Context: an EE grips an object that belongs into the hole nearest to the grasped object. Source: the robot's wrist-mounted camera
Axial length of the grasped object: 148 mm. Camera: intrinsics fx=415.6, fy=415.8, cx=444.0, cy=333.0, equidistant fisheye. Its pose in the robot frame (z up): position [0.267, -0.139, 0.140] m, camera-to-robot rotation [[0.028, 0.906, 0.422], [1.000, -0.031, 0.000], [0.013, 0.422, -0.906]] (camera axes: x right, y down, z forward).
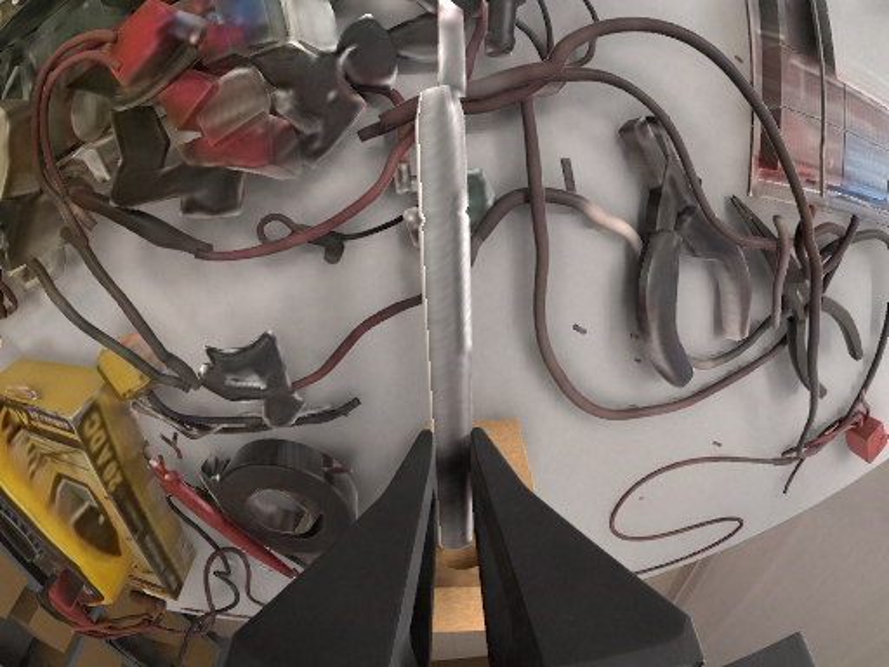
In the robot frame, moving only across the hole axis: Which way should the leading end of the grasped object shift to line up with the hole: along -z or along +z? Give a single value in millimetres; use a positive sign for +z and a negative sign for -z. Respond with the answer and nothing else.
2.9

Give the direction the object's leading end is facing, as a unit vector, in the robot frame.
[1.00, 0.01, 0.05]

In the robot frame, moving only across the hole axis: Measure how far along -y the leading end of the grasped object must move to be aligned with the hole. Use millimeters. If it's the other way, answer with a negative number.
-2.1

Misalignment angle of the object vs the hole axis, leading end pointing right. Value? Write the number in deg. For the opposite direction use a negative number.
0

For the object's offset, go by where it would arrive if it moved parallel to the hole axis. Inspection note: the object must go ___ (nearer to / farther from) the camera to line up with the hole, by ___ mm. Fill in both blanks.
Nearer to, 2.9 mm

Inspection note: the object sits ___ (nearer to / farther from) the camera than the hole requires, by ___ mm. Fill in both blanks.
Farther from, 2.9 mm

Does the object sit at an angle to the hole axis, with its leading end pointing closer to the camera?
Yes

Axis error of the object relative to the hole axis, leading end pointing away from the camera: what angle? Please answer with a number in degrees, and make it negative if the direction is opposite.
-3
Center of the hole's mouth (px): [461, 556]
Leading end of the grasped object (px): [454, 545]
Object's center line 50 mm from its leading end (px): [450, 420]
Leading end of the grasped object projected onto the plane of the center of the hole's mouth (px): [454, 549]
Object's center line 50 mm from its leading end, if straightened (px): [452, 425]
